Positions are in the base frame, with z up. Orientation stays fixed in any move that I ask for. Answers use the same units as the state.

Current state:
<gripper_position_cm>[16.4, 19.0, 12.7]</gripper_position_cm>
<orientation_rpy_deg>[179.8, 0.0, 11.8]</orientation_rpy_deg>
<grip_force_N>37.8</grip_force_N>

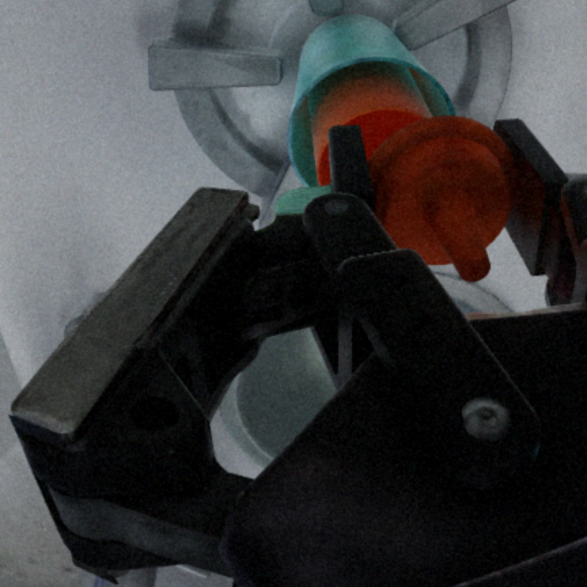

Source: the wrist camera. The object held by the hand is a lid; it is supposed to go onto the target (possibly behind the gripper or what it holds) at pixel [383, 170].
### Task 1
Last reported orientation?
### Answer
[179.8, 0.0, 11.8]
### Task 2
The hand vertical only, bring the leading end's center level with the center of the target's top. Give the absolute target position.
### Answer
[16.4, 19.0, 10.0]
